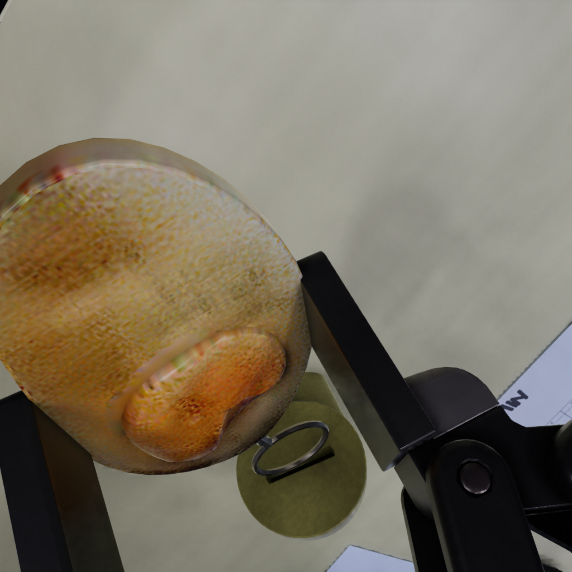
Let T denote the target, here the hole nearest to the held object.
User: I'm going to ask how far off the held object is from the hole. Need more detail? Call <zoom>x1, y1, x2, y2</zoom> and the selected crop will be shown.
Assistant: <zoom>160, 270, 420, 530</zoom>
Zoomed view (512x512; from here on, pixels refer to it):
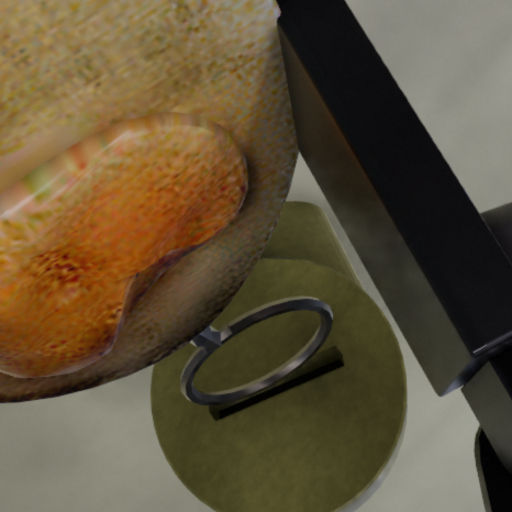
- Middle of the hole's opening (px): [276, 383]

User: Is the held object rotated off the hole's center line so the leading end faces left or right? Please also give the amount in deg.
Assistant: 4° right

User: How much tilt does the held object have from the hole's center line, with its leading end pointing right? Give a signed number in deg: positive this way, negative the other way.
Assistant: 4
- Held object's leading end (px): [274, 380]
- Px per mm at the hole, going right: 5.1
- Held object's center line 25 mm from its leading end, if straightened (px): [252, 345]

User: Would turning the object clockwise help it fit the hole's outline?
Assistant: Yes.

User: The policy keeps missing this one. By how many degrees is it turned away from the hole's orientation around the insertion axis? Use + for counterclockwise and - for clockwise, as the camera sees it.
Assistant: 6°
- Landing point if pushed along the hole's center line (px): [295, 414]

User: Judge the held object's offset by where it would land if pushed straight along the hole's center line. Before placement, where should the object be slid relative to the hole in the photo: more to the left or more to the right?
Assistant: It should be slid more to the left.

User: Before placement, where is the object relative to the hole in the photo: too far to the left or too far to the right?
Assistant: It's too far to the right.
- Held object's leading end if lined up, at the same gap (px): [252, 344]
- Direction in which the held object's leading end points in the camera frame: [0.21, 0.60, 0.77]

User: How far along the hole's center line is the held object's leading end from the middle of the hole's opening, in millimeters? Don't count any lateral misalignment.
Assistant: Unclear from nearly end-on: probably 17 to 38 mm. A side view would help.
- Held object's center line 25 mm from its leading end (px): [241, 322]

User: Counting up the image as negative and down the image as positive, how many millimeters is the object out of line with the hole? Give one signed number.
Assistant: +5.8 mm

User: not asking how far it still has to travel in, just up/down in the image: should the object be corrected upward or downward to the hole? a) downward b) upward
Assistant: b

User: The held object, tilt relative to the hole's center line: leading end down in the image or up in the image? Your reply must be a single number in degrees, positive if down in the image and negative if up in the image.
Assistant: 7

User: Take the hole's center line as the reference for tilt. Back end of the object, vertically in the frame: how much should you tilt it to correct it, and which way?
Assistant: 7°, down
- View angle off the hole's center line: 13°
